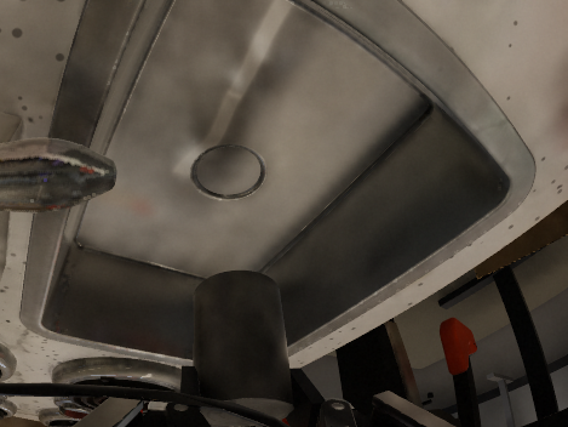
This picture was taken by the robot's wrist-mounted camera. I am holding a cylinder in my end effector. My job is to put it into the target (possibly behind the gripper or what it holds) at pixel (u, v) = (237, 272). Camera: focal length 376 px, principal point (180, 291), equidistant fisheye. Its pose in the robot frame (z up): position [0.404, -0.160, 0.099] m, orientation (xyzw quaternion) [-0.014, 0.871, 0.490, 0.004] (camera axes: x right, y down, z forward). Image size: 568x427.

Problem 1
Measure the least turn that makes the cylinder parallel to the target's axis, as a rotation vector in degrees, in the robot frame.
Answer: [-4, 0, 0]

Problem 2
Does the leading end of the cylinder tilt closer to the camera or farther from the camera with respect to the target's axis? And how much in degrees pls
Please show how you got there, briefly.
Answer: If it were straight, the cylinder would be seen about 60° from end-on
It's seen about 56° from end-on
Its tail end leans 60 - 56 = 4° closer to the camera, so its leading end points farther from the camera
Final answer: 4 deg farther

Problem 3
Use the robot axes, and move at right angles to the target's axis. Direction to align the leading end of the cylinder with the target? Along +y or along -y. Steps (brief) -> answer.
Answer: Move right ≈ 1.1 mm, along [-0.98, -0.18, 0.00]
Move farther from the camera ≈ -18.9 mm, along [-0.18, 0.98, 0.00]
y: 1.1 × -0.18 + -18.9 × 0.98 = -18.7 mm
Final answer: -y

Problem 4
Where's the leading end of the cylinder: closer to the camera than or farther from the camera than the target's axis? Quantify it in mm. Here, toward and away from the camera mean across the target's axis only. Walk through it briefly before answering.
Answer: Leading end at (236, 296), target at (237, 272)
Gap along the axis ≈ 1.7 mm
Pushed straight in, it lands at (236, 293)
Its miss has a component of 21.0 px farther from the camera
Scale that way ≈ 1.11 px/mm
Offset = 21.0 / 1.11 = 18.9 mm
Final answer: 18.9 mm farther

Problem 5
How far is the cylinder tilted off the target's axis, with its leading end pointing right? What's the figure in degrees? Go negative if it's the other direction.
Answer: 0

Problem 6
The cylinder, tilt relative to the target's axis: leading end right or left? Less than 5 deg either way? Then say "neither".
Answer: neither

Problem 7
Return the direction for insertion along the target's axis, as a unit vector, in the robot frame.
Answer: [0.00, 0.00, -1.00]

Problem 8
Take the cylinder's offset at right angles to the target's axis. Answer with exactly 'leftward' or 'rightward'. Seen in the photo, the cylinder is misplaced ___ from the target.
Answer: leftward

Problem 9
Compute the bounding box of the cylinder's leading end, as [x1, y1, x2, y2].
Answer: [193, 269, 280, 319]

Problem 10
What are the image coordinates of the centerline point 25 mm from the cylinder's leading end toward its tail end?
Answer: (239, 341)

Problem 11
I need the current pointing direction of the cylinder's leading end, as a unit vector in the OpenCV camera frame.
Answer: [0.03, -0.82, 0.57]

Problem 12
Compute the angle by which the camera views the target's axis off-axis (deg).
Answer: 56

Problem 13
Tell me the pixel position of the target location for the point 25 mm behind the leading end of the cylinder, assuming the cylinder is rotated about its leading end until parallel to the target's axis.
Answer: (239, 342)

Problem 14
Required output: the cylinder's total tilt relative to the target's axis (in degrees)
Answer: 4
